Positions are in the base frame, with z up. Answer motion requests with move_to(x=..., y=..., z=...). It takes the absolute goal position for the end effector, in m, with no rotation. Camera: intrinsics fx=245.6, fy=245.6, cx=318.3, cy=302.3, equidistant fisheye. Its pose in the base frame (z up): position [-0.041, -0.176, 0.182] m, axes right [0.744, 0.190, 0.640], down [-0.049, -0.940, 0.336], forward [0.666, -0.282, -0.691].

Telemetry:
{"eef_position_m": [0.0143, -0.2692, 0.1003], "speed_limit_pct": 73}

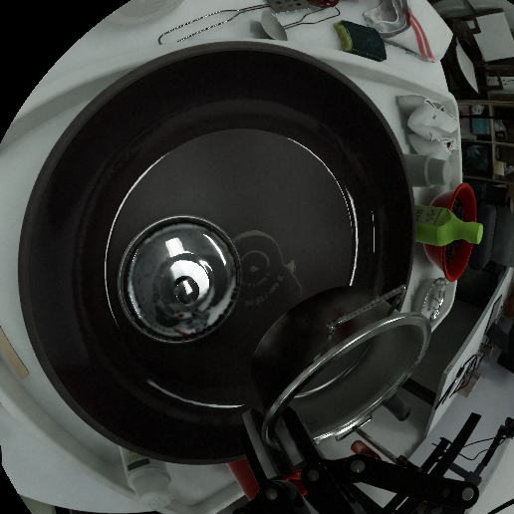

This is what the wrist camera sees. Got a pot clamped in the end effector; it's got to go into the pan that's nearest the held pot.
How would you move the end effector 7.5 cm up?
move_to(x=0.0143, y=-0.2692, z=0.1753)
